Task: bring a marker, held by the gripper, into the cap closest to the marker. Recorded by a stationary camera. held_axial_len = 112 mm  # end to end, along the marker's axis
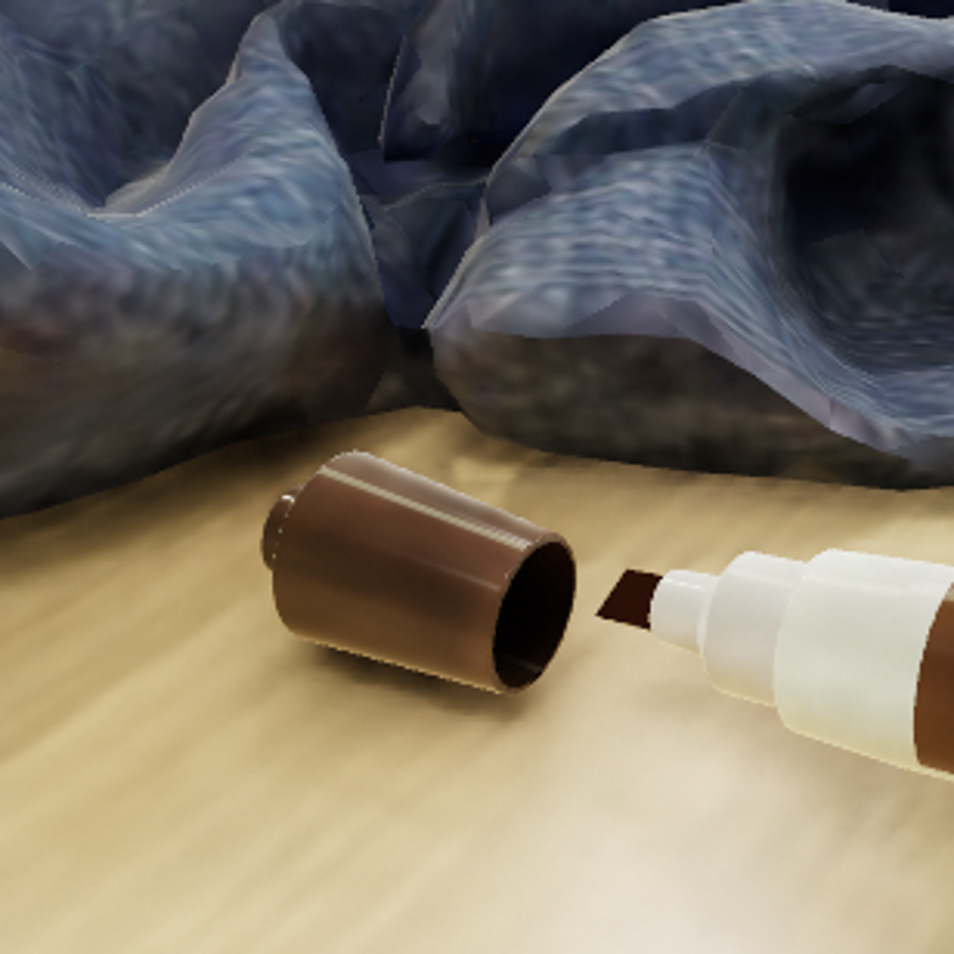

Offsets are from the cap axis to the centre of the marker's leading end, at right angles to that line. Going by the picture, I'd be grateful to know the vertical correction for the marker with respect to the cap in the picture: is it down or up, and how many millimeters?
Down, 3.5 mm
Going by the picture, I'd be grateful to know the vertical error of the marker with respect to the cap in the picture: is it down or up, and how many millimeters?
Up, 3.5 mm
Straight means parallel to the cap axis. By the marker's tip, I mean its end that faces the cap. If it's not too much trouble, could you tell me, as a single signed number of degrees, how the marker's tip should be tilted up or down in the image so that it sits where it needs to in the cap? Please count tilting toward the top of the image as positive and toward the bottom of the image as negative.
+5°
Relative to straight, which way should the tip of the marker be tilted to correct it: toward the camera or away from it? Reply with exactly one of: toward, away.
toward
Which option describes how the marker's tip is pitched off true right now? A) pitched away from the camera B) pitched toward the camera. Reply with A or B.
A
